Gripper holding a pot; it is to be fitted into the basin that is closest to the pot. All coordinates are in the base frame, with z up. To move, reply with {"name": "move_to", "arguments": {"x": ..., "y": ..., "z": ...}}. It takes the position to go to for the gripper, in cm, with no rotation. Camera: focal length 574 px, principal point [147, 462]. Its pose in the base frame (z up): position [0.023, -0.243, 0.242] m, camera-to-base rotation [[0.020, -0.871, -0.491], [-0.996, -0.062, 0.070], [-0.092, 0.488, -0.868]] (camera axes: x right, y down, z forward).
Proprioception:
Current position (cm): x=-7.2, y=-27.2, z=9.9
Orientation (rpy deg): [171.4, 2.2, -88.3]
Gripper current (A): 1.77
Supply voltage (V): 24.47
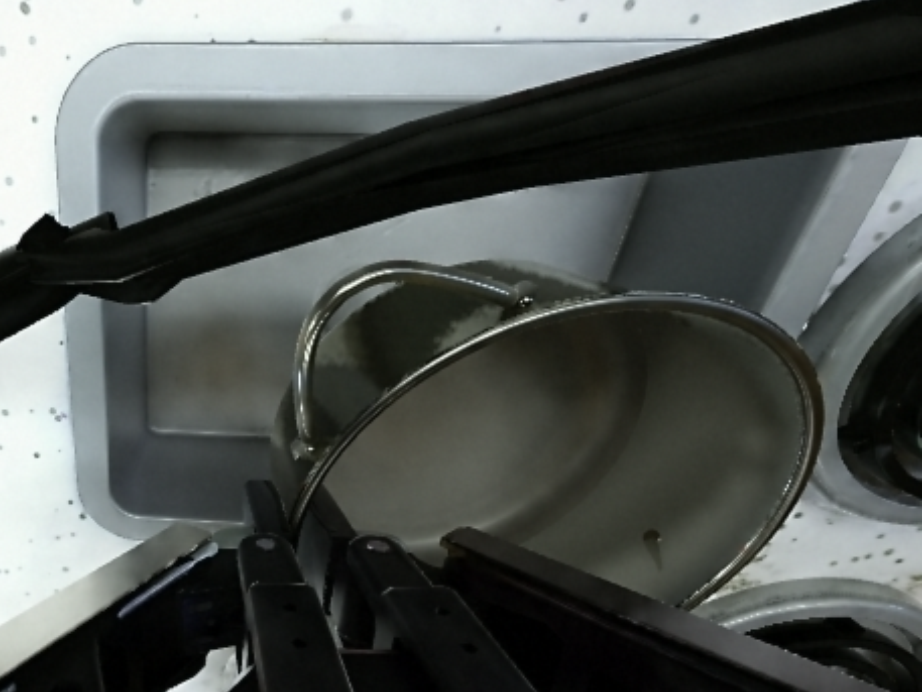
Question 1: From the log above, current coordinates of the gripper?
x=-7.2, y=-27.2, z=9.9
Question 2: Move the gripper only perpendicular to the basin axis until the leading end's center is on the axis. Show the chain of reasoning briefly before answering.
Now at x=-7.2, y=-27.2, z=9.9
Move by x=1.8, y=0.7, z=0.0
x: -7.2 + 1.8 = -5.4
y: -27.2 + 0.7 = -26.5
z: 9.9 + 0.0 = 9.9
=> {"name": "move_to", "arguments": {"x": -5.4, "y": -26.5, "z": 9.9}}
